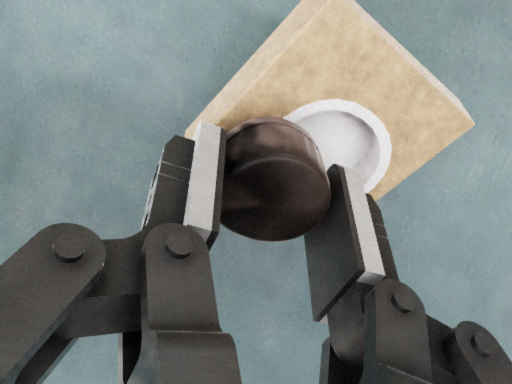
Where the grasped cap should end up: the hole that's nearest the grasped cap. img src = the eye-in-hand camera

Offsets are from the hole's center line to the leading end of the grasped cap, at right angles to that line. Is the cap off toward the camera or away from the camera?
toward the camera

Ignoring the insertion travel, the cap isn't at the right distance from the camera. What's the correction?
Move it farther from the camera.

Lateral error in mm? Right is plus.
-16 mm

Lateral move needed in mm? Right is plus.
16 mm

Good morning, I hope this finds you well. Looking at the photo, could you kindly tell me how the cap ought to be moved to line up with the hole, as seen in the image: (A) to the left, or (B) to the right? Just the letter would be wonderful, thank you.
B
